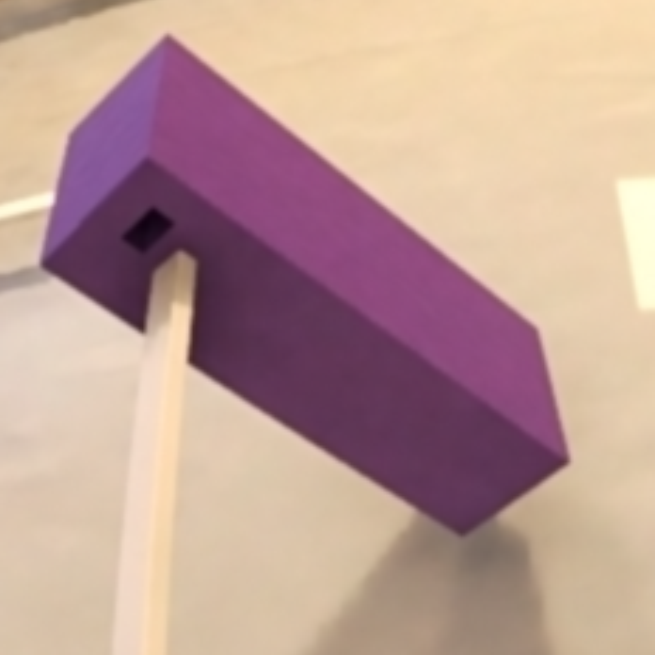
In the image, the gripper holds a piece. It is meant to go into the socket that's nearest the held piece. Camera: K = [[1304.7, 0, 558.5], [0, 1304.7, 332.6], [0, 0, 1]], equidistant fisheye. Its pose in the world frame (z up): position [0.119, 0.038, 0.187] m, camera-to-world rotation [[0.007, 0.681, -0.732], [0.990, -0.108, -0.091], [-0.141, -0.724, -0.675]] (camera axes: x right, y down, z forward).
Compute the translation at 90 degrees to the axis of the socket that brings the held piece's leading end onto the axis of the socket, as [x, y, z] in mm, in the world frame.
[0.3, -1.9, 6.2]
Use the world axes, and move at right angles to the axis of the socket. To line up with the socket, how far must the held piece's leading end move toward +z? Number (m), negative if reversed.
0.006
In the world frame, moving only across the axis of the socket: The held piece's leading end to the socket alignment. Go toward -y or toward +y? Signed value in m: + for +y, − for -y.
-0.002
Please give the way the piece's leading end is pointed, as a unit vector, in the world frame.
[-0.99, -0.15, 0.00]
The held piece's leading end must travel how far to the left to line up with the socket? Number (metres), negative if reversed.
0.004
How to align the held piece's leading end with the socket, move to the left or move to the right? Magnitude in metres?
Left, 0.004 m
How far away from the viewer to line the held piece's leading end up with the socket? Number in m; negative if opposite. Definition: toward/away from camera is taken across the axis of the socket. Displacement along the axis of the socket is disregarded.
-0.005
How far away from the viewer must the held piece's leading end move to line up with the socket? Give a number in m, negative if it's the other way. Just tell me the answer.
-0.005
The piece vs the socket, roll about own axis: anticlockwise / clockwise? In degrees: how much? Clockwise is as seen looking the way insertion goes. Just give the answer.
Clockwise, 1°
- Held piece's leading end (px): (174, 267)
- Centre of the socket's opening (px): (147, 230)
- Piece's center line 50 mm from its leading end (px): (150, 547)
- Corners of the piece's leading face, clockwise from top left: (152, 273), (180, 249), (197, 261), (169, 285)
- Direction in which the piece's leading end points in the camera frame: [-0.16, -0.66, 0.74]
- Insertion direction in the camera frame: [-0.17, -0.65, 0.74]
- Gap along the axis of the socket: 0.001 m
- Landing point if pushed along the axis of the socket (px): (175, 261)
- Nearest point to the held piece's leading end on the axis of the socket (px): (147, 236)
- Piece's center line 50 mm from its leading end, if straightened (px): (155, 546)
